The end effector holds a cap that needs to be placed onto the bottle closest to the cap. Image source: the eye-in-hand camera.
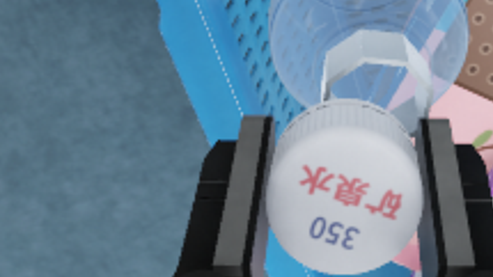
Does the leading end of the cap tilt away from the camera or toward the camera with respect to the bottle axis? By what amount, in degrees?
15° away

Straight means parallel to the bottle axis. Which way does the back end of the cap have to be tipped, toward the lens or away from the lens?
Away from the lens

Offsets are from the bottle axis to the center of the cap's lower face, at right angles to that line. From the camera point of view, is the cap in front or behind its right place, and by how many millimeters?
Behind, 10 mm
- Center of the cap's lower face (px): (345, 167)
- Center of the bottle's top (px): (376, 106)
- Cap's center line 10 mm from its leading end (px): (345, 188)
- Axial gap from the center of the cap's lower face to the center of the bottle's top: 9 mm
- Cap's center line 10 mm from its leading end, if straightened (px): (345, 198)
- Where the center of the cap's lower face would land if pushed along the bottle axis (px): (344, 142)
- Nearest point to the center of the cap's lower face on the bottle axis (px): (379, 129)
